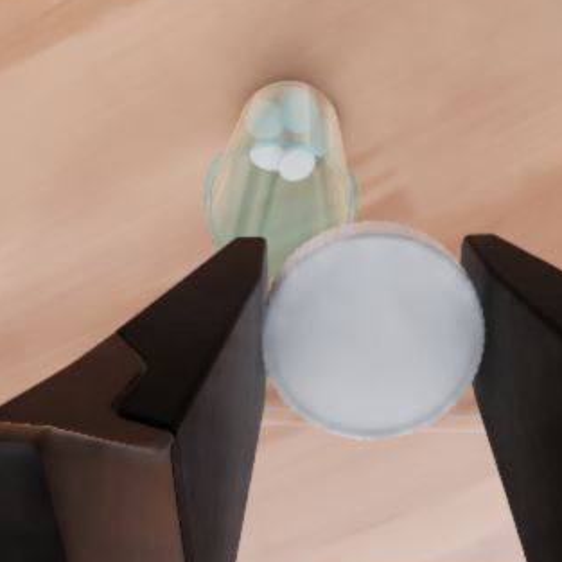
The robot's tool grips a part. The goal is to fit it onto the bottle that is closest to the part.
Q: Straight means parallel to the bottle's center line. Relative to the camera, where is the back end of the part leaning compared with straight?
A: Toward the camera

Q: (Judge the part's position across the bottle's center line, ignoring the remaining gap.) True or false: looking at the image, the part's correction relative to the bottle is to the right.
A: False

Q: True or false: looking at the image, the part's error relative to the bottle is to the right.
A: True

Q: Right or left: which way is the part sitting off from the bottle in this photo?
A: right

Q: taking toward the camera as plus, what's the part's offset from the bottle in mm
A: -6 mm

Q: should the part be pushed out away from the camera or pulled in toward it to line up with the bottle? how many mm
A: pulled in toward the camera, 6 mm

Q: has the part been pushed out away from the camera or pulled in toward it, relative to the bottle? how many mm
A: pushed out away from the camera, 6 mm
